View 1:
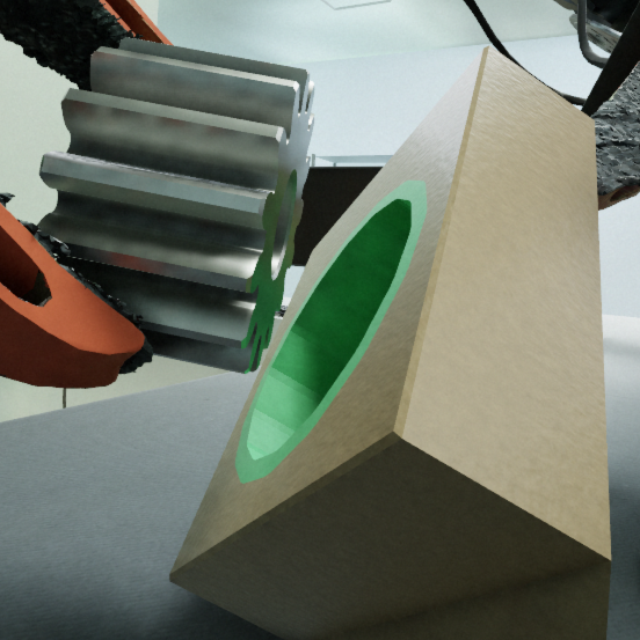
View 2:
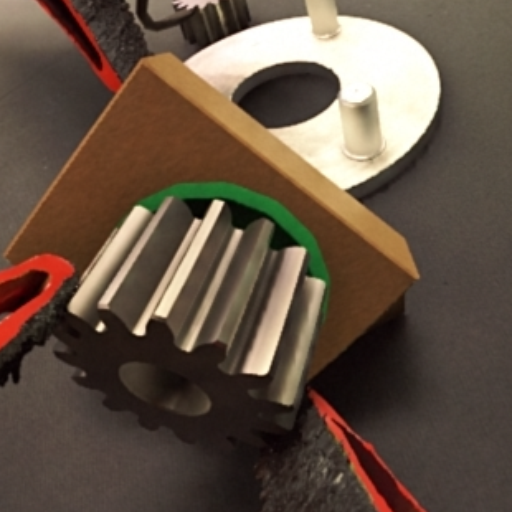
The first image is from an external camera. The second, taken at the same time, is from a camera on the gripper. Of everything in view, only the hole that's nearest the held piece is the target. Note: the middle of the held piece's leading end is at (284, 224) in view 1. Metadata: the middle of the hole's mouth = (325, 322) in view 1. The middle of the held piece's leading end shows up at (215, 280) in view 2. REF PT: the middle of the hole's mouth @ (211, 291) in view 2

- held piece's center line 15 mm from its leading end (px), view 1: (181, 204)
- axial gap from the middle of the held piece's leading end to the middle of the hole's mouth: 13.3 mm
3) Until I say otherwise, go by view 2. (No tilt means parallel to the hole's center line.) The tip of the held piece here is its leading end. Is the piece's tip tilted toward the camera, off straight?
Yes.
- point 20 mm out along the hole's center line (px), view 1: (209, 252)
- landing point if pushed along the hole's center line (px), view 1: (363, 273)
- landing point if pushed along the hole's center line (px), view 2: (227, 253)
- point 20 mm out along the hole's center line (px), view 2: (191, 339)
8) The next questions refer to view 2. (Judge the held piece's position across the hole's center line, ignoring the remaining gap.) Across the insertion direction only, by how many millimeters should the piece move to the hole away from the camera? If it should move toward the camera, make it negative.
+10.1 mm
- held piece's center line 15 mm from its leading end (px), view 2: (186, 342)
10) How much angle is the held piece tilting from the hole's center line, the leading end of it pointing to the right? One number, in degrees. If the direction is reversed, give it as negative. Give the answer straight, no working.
2
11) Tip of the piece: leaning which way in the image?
Right
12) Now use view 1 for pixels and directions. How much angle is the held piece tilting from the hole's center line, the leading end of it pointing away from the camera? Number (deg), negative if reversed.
-14
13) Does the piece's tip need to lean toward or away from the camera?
It needs to lean away from the camera.
